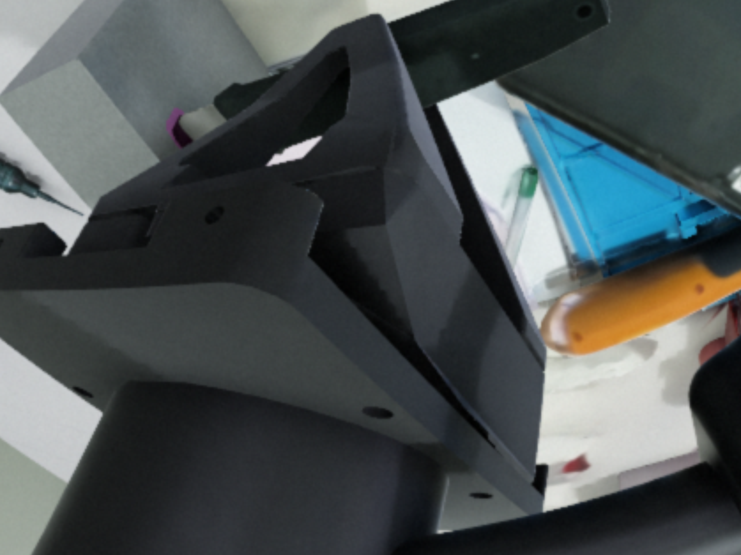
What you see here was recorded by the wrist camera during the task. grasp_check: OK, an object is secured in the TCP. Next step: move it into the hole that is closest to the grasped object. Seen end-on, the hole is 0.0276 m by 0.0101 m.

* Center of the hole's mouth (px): (201, 155)
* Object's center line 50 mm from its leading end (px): (343, 90)
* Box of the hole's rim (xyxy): [170, 112, 230, 197]
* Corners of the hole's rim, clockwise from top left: (180, 112), (230, 175), (221, 197), (170, 132)
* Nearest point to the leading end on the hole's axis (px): (207, 153)
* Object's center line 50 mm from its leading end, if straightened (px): (343, 86)
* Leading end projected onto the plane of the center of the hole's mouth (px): (188, 143)
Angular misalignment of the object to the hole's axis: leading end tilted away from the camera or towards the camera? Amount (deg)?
Away, 1 degree
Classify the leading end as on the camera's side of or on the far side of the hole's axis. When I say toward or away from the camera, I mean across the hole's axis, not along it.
Camera's side
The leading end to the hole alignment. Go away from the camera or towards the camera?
Away
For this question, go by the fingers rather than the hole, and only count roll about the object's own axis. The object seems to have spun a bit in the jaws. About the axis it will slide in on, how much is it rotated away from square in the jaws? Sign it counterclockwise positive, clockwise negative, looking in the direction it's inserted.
6°
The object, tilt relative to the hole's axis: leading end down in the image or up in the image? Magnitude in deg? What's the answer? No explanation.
Up, 1 degree
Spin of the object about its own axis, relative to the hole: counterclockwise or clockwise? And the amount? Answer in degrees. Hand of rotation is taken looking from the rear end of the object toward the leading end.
Counterclockwise, 10 degrees
